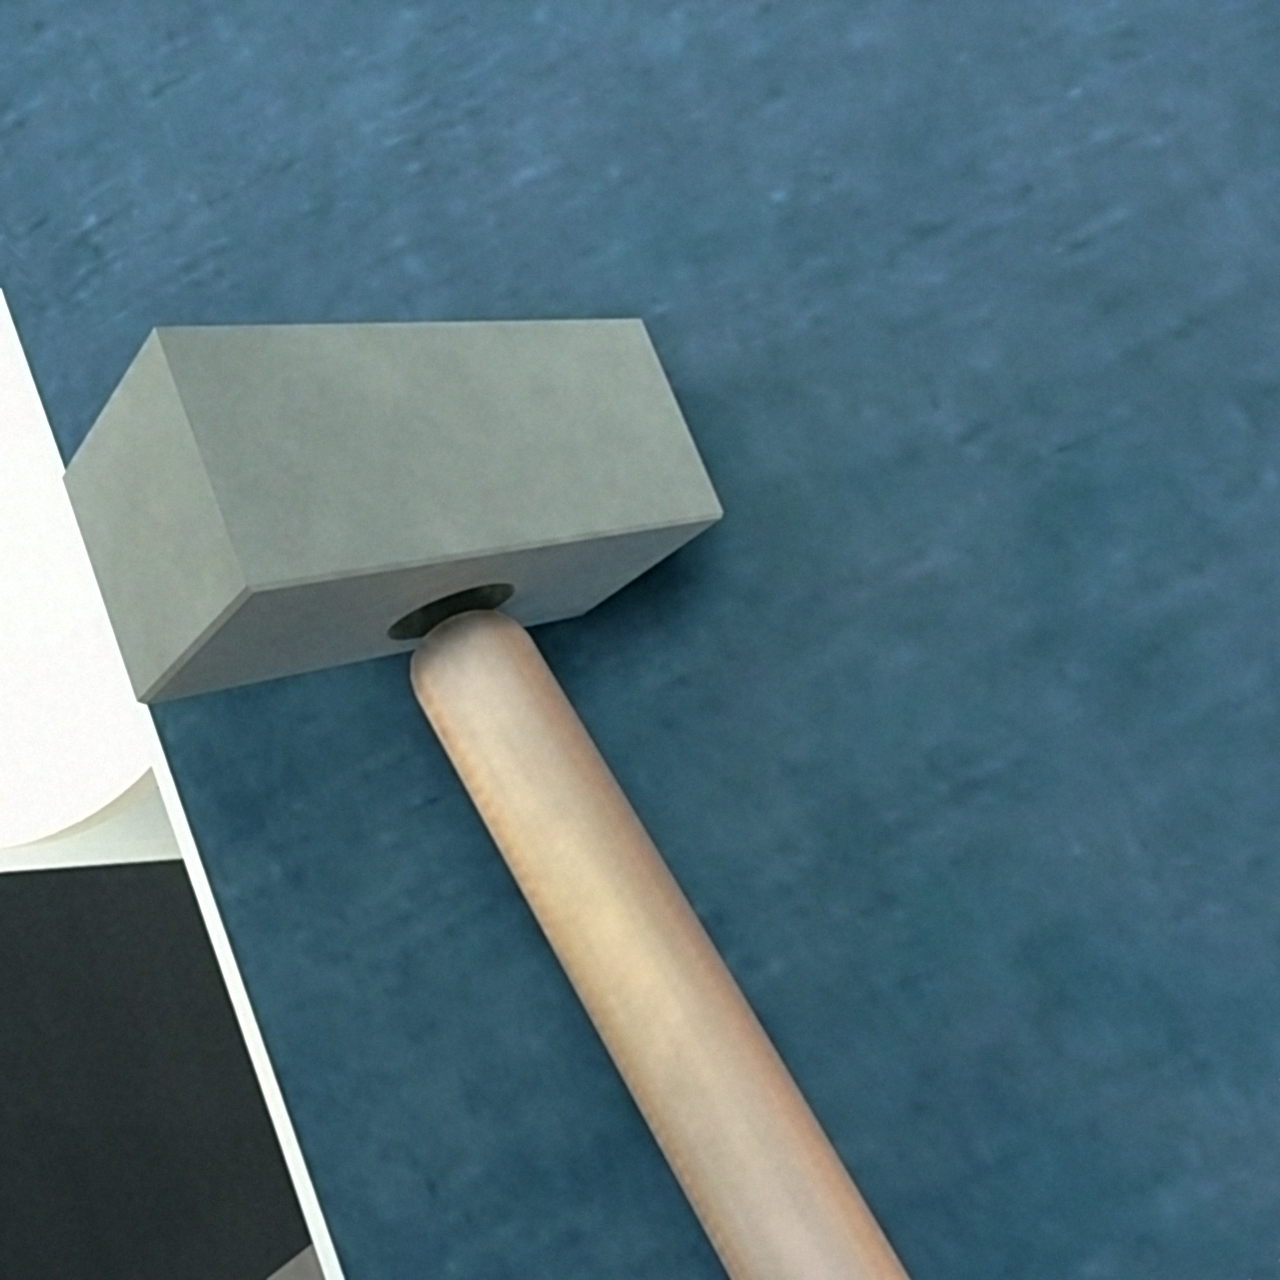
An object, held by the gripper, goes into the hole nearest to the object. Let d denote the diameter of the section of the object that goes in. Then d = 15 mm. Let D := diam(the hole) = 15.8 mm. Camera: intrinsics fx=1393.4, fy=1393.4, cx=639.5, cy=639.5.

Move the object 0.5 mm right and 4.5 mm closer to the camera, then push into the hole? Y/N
No. Swing the object's rear end 7° left and 13° farther from the camera, pivoting on its leading end. Then make that move, and guide it straight in.
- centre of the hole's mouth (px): (451, 612)
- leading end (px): (454, 632)
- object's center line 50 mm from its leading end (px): (661, 1011)
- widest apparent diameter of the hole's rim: 138 px
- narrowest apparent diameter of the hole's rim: 33 px
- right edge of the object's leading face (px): (500, 609)
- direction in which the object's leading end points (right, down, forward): [-0.48, -0.79, 0.38]
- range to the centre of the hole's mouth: 16.2 cm
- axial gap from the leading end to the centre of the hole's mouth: 1.4 mm
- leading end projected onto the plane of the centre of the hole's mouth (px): (450, 622)
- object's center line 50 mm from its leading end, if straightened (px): (609, 1041)
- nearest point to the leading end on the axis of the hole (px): (455, 623)
